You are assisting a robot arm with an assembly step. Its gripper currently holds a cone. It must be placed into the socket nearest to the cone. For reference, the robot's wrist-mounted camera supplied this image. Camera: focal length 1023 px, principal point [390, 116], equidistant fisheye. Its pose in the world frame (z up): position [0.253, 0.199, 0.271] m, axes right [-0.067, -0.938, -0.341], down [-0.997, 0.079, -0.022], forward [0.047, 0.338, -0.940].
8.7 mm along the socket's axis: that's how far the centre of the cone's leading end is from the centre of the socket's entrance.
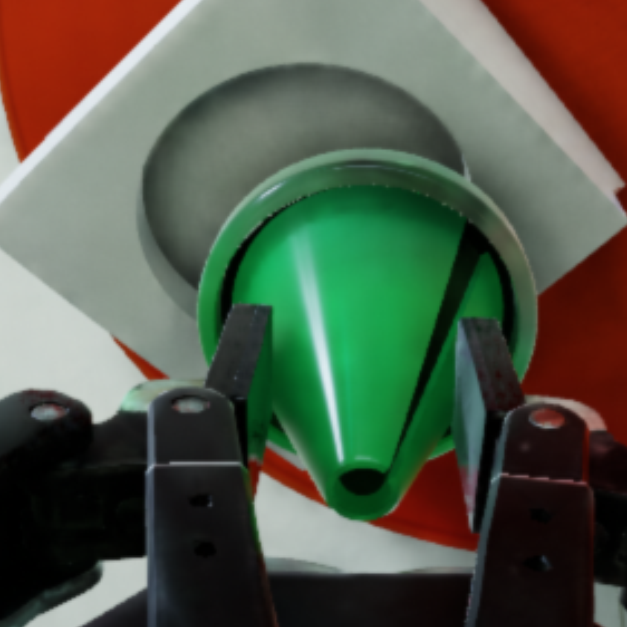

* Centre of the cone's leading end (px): [367, 307]
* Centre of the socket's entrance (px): [305, 220]
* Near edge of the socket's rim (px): [288, 63]
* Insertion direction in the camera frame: [-0.10, -0.42, 0.90]
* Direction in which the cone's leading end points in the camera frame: [-0.01, -0.23, 0.97]
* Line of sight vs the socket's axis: 31°
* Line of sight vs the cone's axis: 24°
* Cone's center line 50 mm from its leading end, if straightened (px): [391, 475]
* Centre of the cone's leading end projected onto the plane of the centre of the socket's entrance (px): [364, 284]
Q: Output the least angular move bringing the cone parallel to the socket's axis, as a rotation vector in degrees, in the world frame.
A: [4, -12, -3]
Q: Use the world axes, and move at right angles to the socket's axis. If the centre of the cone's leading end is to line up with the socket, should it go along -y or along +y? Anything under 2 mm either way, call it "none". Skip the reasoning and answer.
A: +y
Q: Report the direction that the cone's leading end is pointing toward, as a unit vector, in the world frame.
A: [0.28, 0.32, -0.91]
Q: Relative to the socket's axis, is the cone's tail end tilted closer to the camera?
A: Yes
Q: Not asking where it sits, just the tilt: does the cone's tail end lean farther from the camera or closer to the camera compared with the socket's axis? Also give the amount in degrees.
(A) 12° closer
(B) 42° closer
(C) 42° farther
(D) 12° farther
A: A
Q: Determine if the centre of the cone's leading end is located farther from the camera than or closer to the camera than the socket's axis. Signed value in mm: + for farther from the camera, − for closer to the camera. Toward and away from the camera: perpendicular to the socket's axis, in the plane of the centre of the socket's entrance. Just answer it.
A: 17.6
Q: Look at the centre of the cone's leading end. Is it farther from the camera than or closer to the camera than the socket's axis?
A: Farther
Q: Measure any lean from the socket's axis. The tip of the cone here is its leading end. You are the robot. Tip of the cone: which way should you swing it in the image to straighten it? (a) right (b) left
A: b
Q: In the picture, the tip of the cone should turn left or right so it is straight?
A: left
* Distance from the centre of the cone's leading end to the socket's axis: 20.9 mm
